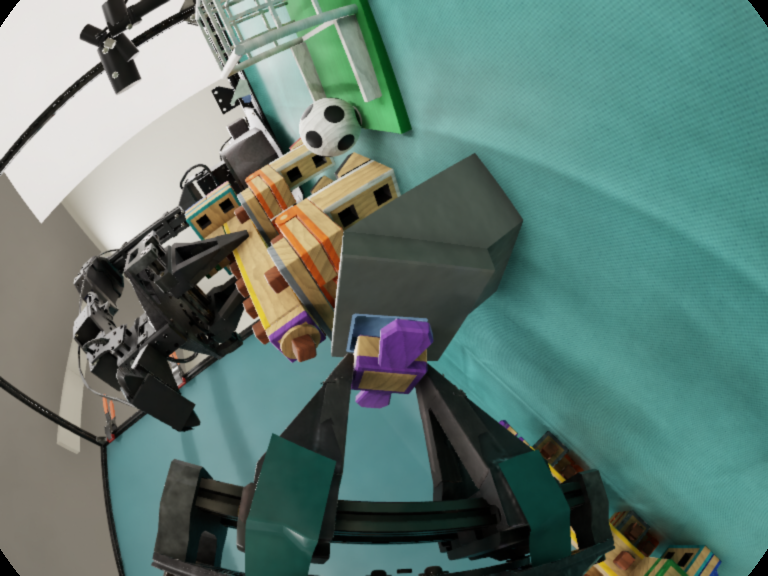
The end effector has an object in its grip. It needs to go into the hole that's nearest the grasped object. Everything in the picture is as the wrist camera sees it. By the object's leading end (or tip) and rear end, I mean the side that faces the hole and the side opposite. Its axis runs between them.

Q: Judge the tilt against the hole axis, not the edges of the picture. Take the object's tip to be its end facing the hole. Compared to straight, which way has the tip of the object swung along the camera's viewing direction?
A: Toward the camera
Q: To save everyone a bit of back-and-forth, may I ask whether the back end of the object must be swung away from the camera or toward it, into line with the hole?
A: Toward
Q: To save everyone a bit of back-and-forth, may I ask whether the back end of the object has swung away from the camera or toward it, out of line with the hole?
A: Away
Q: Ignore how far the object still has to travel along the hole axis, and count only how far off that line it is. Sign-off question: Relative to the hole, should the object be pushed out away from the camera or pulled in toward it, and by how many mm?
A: Out away from the camera, 6 mm
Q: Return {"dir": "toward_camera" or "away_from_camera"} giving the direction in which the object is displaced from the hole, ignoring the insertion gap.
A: {"dir": "toward_camera"}
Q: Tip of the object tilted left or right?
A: Right
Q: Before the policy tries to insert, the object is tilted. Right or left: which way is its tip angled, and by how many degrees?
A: Right, 4 degrees
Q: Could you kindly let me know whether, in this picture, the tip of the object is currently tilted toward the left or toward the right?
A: The tip is tilted toward the right.
